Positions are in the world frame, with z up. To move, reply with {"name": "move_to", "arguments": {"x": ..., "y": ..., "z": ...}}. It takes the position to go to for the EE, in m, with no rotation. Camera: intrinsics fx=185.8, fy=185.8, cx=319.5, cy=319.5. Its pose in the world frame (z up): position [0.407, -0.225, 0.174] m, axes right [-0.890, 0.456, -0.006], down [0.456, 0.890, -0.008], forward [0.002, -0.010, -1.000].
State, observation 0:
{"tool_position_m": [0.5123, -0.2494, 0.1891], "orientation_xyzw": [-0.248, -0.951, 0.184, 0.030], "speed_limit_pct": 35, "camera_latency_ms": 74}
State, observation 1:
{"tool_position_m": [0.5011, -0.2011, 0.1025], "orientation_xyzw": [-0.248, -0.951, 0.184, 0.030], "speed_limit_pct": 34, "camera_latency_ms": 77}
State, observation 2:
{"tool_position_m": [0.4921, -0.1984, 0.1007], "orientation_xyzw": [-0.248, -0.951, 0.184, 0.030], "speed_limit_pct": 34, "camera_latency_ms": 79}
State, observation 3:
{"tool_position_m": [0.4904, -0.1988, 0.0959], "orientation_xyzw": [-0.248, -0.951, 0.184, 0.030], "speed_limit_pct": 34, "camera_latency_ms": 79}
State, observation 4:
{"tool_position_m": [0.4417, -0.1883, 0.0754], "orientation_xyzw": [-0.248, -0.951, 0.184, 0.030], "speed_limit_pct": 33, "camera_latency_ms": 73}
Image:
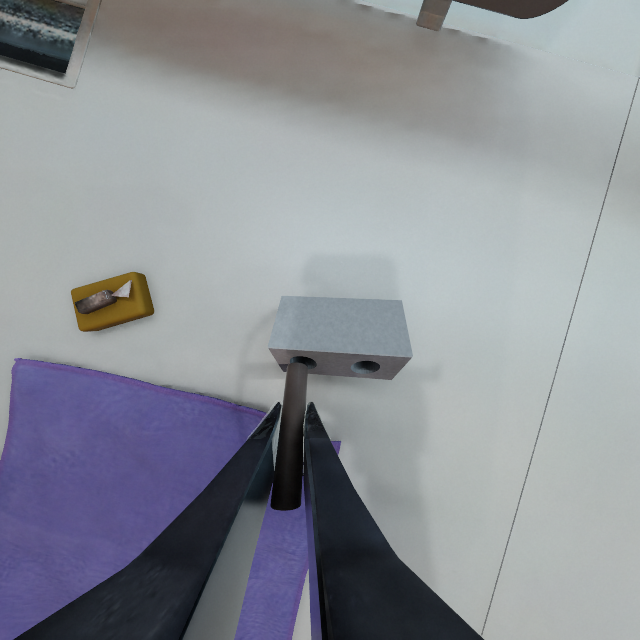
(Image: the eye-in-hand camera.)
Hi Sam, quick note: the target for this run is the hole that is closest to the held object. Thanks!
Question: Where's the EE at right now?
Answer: [0.4417, -0.1883, 0.0754]

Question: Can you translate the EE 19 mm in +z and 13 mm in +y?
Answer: {"name": "move_to", "arguments": {"x": 0.4417, "y": -0.1753, "z": 0.0944}}

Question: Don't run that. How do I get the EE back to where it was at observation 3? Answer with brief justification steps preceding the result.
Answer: Now at [0.4417, -0.1883, 0.0754]
Move by [0.0487, -0.0105, 0.0205]
x: 0.4417 + 0.0487 = 0.4904
y: -0.1883 - 0.0105 = -0.1988
z: 0.0754 + 0.0205 = 0.0959
Answer: {"name": "move_to", "arguments": {"x": 0.4904, "y": -0.1988, "z": 0.0959}}
